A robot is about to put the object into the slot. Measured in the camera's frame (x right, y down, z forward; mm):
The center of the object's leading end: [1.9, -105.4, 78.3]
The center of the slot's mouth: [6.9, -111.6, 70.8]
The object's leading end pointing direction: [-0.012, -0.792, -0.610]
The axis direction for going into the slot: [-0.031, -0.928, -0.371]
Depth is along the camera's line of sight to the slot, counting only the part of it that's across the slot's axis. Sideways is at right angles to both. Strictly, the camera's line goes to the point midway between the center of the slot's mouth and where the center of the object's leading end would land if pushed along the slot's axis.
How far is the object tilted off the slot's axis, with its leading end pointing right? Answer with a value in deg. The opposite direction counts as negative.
2

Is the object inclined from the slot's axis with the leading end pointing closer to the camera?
yes

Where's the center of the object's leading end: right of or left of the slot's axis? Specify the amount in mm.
5.6 mm left

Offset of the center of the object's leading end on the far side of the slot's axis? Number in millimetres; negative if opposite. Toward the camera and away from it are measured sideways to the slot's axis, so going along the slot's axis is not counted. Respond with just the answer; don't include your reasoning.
4.4
